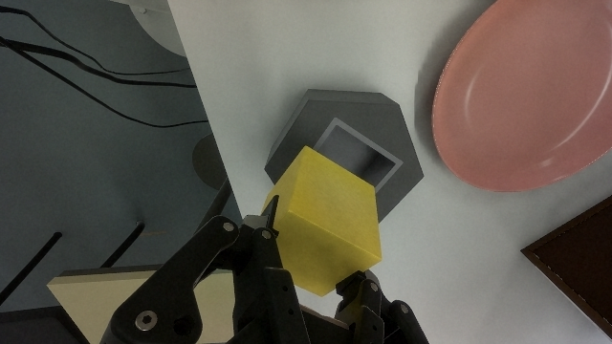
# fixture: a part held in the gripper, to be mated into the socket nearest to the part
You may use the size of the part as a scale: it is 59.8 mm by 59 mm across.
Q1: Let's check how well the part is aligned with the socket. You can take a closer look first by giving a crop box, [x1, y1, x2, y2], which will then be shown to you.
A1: [130, 34, 440, 344]
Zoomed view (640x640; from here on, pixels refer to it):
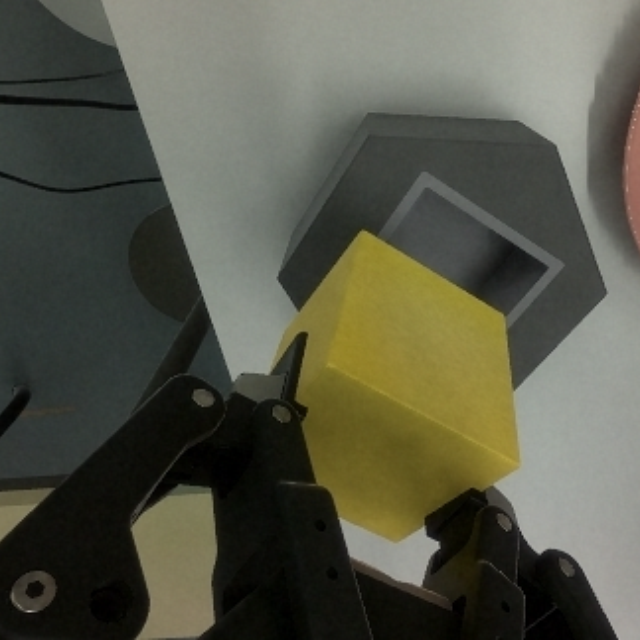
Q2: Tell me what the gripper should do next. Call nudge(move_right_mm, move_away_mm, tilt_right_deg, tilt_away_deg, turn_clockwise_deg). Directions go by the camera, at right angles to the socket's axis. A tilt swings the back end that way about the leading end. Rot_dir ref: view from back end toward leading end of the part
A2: nudge(24.0, 8.1, 10, -10, 0)
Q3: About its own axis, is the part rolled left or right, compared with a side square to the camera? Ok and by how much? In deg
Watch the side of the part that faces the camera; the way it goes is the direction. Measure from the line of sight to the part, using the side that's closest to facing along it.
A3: 27° right
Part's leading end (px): [389, 323]
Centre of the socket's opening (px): [443, 286]
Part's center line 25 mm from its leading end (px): [381, 373]
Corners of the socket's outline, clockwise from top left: [426, 186], [550, 267], [458, 371], [340, 305]
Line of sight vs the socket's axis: 28°
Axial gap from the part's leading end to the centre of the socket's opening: 36.0 mm
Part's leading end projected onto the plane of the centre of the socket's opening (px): [385, 280]
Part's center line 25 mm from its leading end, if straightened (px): [392, 361]
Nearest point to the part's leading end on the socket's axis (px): [456, 329]
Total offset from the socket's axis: 25.4 mm
